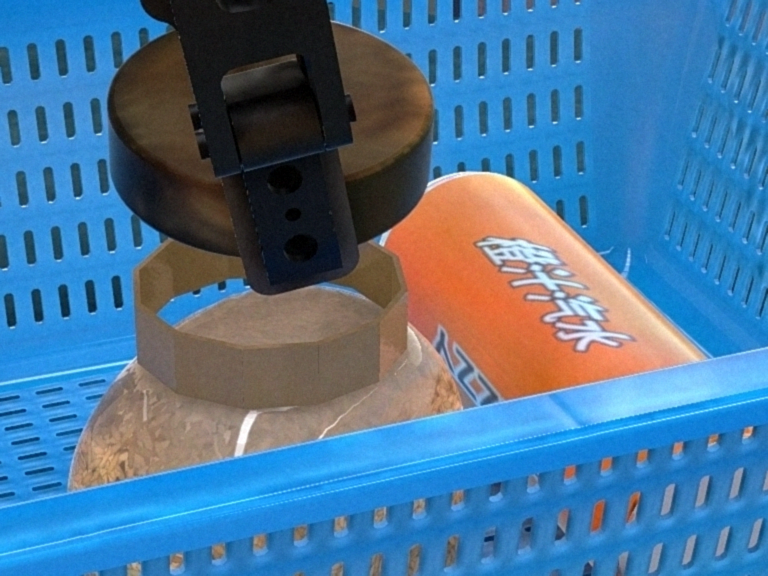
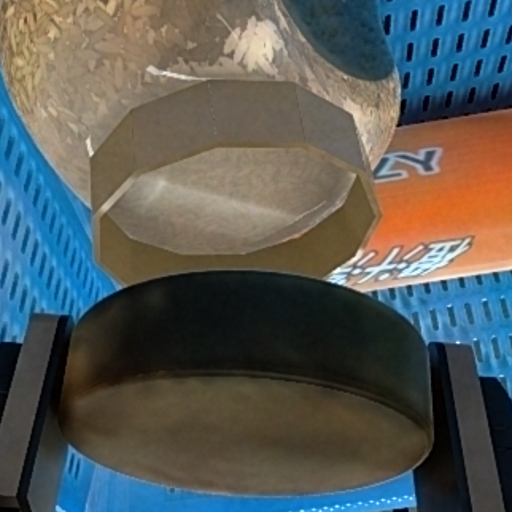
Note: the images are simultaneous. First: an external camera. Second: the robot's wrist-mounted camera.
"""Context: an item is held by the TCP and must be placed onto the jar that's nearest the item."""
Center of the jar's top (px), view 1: (269, 280)
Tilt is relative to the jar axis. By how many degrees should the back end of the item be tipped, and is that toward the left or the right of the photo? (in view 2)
10°, toward the right.
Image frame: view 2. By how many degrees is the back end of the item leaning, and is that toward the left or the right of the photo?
10°, toward the left.
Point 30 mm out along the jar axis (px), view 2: (254, 374)
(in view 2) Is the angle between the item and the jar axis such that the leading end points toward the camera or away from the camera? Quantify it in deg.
Away, 1 degree
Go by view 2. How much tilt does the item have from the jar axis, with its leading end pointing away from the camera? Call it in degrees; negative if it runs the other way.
1
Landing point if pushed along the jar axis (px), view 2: (232, 241)
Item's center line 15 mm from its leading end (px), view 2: (244, 435)
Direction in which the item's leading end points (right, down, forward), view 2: [0.06, -0.89, 0.44]
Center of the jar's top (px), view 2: (235, 238)
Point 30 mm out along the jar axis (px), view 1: (266, 151)
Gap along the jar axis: 26.8 mm
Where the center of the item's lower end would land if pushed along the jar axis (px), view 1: (272, 281)
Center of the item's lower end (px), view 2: (248, 360)
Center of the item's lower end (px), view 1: (270, 166)
